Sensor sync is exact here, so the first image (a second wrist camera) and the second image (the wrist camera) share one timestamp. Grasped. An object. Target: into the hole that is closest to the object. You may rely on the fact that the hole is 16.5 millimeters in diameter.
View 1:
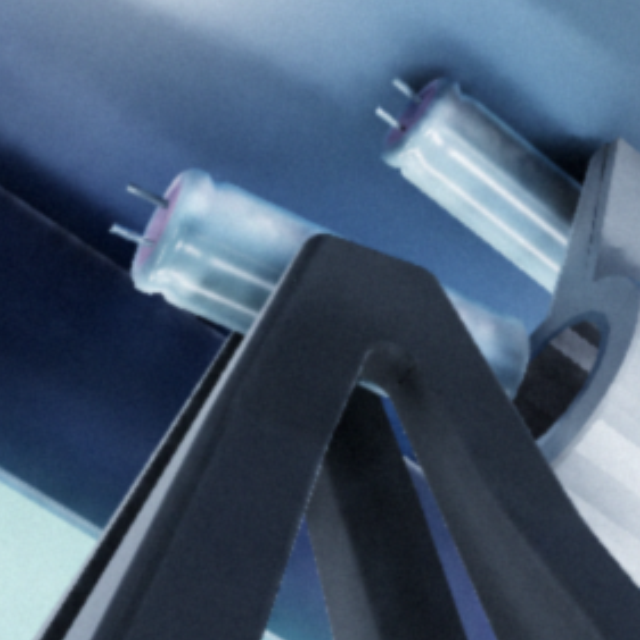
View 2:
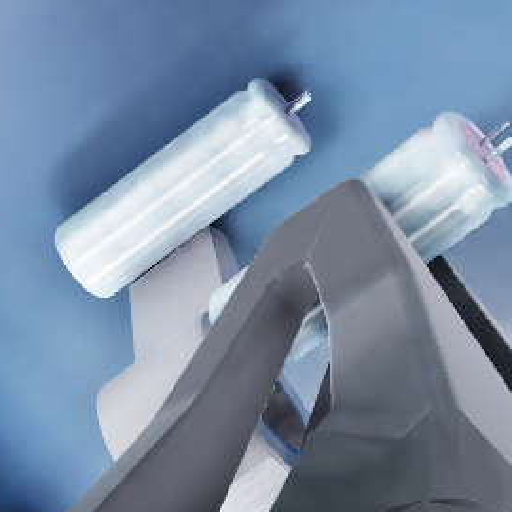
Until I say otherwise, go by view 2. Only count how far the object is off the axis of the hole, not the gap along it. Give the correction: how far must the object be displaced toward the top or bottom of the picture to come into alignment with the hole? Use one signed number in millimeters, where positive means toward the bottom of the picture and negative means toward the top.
+8.9 mm
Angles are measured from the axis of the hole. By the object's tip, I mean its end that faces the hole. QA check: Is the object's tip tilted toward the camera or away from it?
The tip is tilted 11° away from the camera.
